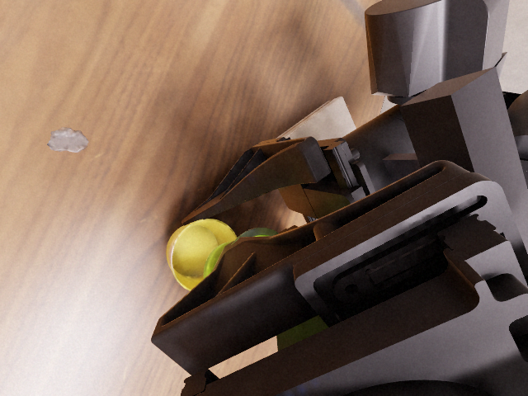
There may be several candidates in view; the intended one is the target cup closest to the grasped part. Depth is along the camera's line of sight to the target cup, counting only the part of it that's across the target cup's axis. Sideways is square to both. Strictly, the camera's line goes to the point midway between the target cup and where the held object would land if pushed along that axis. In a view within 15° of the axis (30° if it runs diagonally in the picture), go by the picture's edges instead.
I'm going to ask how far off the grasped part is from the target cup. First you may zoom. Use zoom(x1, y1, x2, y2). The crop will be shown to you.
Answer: zoom(150, 180, 300, 330)
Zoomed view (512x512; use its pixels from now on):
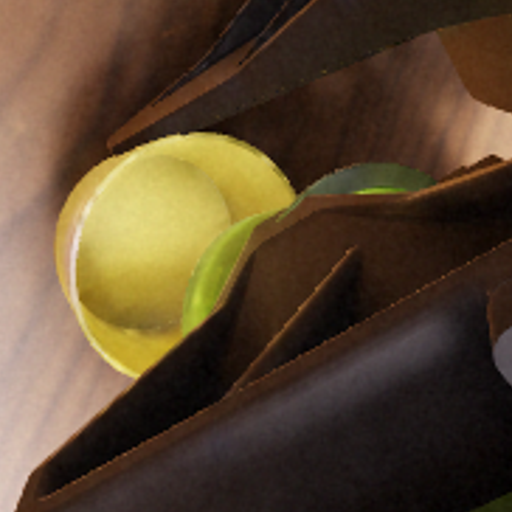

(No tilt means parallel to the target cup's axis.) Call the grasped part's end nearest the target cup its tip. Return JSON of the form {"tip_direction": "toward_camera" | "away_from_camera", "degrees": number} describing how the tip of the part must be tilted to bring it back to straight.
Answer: {"tip_direction": "away_from_camera", "degrees": 3.9}

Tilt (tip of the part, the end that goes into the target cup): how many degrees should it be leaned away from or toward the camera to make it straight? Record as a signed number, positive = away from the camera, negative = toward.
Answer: 3.9°

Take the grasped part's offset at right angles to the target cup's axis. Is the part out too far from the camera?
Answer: Yes

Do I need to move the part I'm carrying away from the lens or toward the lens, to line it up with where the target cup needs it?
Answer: I need to move it toward the lens.

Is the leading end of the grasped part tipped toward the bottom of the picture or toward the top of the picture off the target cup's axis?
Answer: down

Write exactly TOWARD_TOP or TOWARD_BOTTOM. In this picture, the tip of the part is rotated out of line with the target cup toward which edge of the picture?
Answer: TOWARD_BOTTOM

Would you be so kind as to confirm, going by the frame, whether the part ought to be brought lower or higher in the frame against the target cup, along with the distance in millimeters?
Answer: Higher, 4 mm
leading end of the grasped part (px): (268,312)
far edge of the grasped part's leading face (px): (341,343)
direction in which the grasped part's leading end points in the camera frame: [-0.65, 0.11, 0.75]
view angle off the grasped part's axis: 34.3°
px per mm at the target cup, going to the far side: 4.4
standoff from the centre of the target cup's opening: 1.7 cm
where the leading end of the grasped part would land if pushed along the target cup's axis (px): (232,297)
